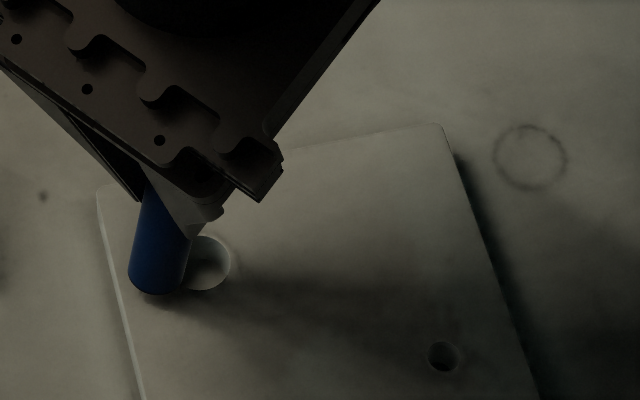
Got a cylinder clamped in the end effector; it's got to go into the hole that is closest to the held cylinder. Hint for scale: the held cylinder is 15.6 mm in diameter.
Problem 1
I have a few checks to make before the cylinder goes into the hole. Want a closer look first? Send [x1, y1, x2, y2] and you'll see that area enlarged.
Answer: [30, 150, 280, 400]
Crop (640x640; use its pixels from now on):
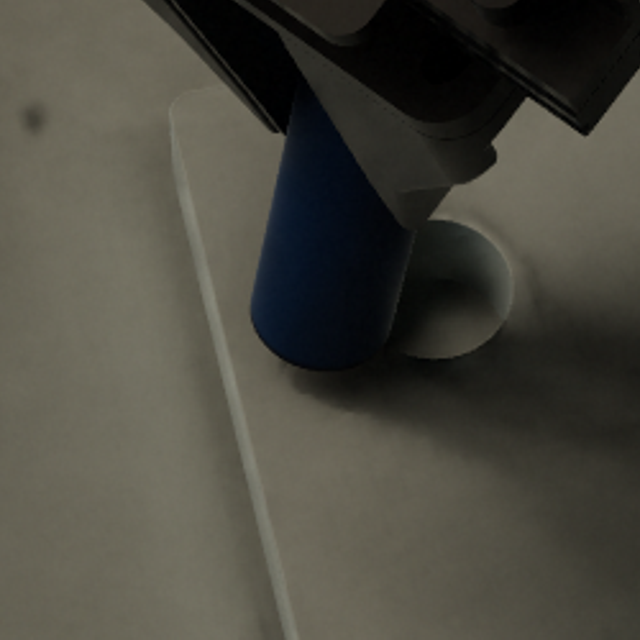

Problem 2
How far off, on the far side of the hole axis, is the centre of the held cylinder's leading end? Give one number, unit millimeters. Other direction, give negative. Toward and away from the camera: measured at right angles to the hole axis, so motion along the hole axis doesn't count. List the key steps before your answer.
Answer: Bottom at (320, 315), hole at (433, 288)
Gap along the axis ≈ 3.4 mm
Pushed straight in, it lands at (320, 330)
Its miss has a component of 44.3 px closer to the camera
Scale that way ≈ 8.06 px/mm
Offset = 44.3 / 8.06 = 5.5 mm
So: -5.5

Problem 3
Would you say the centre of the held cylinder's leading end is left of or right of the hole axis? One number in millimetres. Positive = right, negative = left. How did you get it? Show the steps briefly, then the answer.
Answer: Bottom at (320, 315), hole at (433, 288)
Gap along the axis ≈ 3.4 mm
Pushed straight in, it lands at (320, 330)
Its miss has a component of 112.6 px left
Scale that way ≈ 9.11 px/mm
Offset = 112.6 / 9.11 = 12.4 mm
So: -12.4

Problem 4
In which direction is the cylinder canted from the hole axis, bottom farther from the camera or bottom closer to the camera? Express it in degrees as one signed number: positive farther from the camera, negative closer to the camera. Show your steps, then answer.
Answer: Bottom at (320, 315)
20 mm back along its center line: (346, 205)
If it were straight, that would be at (319, 227)
The difference has a component of 24.2 px farther from the camera
At about 8.32 px/mm, that's 24.2 / 8.32 = 2.9 mm
Its back end leans asin(2.9 / 20) = 8° that way, so its bottom points closer to the camera
So: -8

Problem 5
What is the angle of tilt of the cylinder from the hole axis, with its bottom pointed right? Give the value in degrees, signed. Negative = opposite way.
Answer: -8

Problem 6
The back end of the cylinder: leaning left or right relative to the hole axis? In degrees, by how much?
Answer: 8° right
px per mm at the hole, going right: 9.1
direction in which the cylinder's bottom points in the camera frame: [-0.21, 0.61, 0.76]
